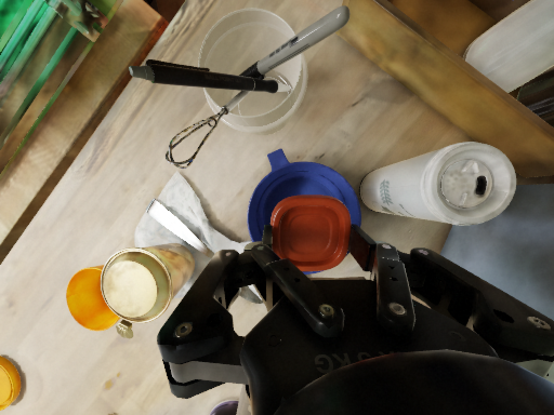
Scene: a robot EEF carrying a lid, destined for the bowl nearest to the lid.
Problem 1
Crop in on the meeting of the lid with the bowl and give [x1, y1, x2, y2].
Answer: [170, 110, 410, 350]
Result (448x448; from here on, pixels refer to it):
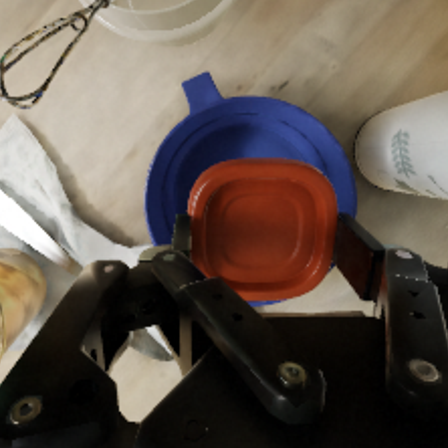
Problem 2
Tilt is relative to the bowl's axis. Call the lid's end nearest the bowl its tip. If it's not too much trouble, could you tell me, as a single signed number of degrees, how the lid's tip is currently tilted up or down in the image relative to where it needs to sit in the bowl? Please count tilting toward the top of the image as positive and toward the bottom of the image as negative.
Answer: +12°
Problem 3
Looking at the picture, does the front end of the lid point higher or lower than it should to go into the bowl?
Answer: higher
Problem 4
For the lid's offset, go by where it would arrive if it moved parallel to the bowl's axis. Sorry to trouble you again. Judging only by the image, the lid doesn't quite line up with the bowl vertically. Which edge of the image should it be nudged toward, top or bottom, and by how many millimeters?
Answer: Top, 10.7 mm
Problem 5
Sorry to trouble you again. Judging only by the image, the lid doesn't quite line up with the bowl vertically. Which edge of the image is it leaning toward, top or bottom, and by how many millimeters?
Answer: Bottom, 10.7 mm
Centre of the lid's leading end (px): [259, 228]
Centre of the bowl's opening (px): [247, 202]
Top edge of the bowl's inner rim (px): [248, 99]
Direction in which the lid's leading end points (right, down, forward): [-0.02, -0.26, 0.97]
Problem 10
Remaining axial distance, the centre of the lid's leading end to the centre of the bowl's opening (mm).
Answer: Can't tell exactly from nearly end-on: probably 0 to 14 mm. A look from the side would help.
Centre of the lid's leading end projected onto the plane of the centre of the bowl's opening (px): [257, 224]
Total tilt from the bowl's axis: 13°
